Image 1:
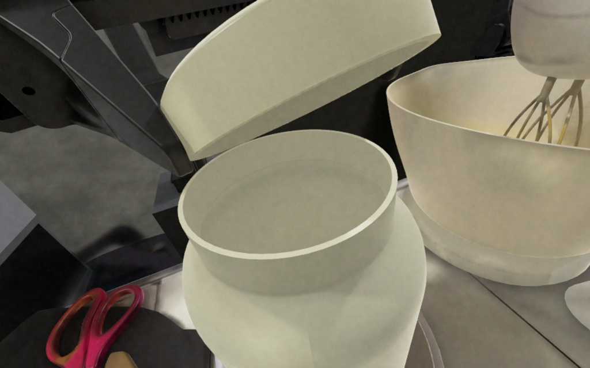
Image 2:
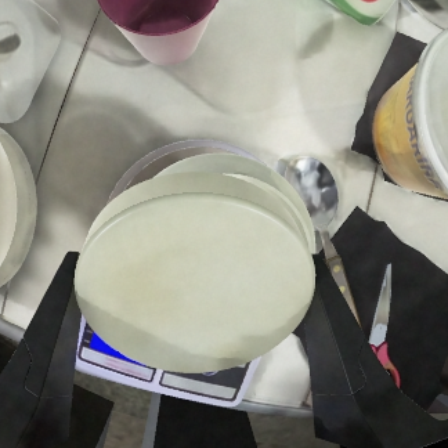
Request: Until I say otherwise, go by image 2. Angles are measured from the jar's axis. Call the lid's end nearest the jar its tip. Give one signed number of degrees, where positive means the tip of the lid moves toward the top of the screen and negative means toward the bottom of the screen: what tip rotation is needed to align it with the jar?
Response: -27
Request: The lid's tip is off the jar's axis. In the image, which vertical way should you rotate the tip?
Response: Down
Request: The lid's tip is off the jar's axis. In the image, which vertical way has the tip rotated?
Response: Up
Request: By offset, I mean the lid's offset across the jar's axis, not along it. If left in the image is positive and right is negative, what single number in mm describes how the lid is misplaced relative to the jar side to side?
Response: +12.6 mm
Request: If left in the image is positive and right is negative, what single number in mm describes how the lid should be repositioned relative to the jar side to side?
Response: -12.6 mm
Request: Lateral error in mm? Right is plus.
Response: -12.6 mm
